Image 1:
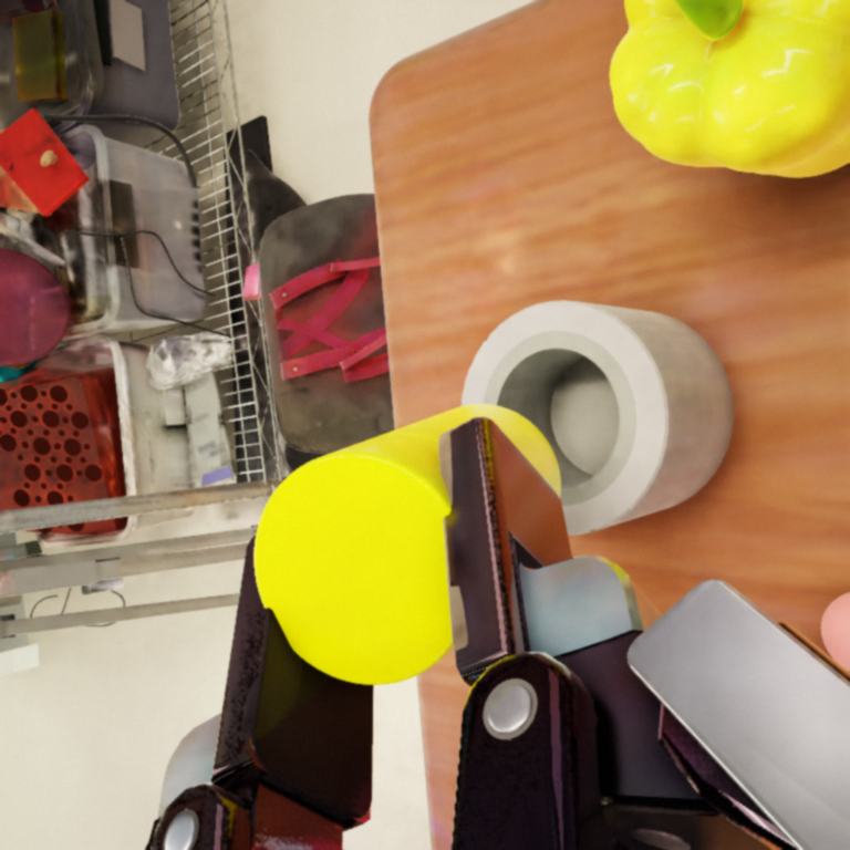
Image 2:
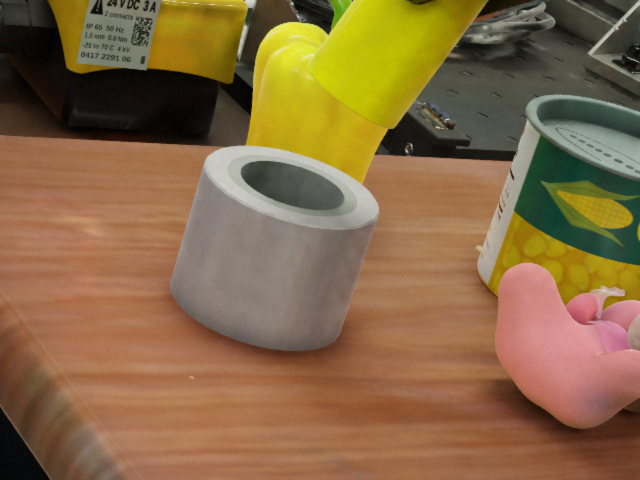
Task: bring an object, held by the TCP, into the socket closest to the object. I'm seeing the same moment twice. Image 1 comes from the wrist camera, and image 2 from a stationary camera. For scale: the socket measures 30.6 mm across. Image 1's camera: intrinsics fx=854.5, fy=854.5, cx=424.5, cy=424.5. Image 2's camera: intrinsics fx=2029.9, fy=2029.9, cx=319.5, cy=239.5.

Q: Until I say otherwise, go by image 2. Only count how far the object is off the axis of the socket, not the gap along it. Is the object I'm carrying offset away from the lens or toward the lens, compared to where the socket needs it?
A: It's offset toward the lens.

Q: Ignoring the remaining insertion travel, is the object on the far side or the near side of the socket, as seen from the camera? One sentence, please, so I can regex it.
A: It is on the near side.

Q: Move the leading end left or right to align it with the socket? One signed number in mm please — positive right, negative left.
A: -8.1

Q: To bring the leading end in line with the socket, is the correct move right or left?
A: left

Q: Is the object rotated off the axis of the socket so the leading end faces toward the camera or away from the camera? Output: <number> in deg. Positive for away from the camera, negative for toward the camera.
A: -6

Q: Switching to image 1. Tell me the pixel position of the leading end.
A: [482, 482]

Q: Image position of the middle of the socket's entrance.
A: [554, 418]

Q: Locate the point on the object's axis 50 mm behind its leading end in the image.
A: [381, 552]

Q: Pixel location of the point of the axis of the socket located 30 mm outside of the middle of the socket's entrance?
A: [475, 425]

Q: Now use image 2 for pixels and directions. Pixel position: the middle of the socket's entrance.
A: [292, 185]

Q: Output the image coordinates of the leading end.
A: [350, 96]

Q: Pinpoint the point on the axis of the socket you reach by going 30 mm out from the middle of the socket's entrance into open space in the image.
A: [322, 88]

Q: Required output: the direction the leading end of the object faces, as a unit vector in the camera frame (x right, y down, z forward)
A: [-0.57, 0.78, 0.26]

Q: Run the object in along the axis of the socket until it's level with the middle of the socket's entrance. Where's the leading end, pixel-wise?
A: [317, 202]

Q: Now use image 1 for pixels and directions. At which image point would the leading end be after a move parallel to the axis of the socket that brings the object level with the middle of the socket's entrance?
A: [568, 467]

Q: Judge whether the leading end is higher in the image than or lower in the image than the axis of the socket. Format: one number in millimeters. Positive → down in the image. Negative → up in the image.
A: 10.7

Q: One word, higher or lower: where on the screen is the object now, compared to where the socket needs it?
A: lower

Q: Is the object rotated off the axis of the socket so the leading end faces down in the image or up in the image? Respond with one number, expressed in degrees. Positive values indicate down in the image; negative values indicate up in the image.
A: -7

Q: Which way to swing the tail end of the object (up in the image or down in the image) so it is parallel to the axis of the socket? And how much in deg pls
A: up, 7°

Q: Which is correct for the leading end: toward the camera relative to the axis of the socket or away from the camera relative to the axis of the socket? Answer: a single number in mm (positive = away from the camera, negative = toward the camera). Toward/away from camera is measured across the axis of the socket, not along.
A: -1.7

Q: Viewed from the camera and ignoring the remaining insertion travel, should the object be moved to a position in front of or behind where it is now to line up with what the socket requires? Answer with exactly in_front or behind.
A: behind
